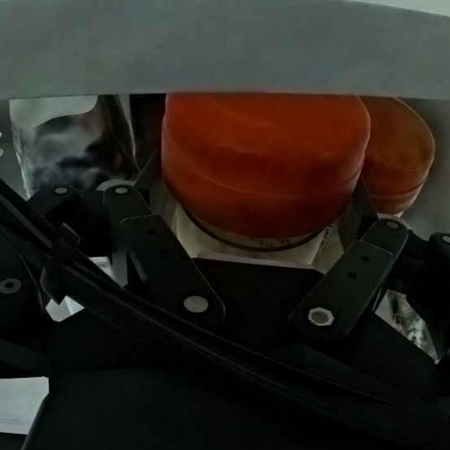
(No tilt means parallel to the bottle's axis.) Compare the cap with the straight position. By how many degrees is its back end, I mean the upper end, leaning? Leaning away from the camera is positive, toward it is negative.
+7°

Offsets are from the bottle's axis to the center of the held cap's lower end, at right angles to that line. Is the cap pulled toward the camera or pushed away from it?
pulled
